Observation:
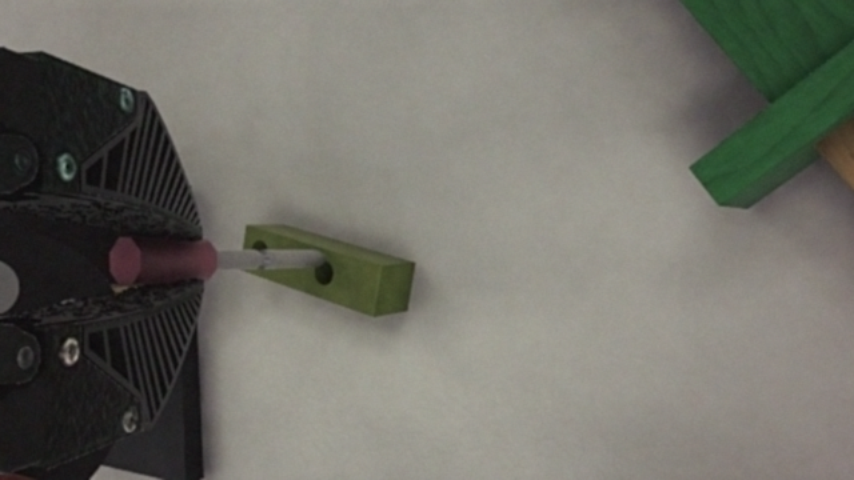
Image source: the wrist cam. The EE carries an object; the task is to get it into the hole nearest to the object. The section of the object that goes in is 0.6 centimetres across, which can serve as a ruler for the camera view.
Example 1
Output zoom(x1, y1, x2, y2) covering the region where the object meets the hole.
zoom(230, 190, 370, 330)
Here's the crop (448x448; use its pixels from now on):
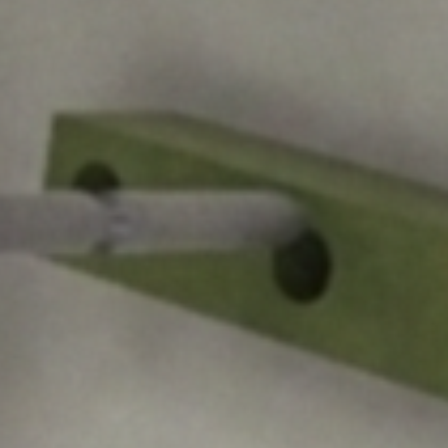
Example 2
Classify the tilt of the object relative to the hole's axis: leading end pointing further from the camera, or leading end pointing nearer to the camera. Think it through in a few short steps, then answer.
If it were straight, the object would be seen about 42° from end-on
It's seen about 38° from end-on
Its back end leans 42 - 38 = 4° nearer to the camera, so its leading end points further from the camera
Final answer: Further
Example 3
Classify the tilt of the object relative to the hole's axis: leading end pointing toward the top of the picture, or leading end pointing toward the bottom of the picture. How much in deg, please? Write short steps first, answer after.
Leading end at [298, 219]
30 mm back along its center line: [109, 222]
If it were straight, that would be at [94, 232]
The difference has a component of 8.9 px toward the top of the picture
At about 10.03 px/mm, that's 8.9 / 10.03 = 0.9 mm
Its back end leans asin(0.9 / 30) = 2° that way, so its leading end points toward the bottom of the picture
Final answer: 2 degrees down
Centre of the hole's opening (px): [301, 265]
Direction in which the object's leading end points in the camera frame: [0.49, 0.01, 0.87]
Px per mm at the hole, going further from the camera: 6.8
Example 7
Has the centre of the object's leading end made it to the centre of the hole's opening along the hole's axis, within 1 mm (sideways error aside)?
Yes
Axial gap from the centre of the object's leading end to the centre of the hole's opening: 0.5 mm
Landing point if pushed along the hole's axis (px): [301, 219]
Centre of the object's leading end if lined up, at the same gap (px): [299, 265]
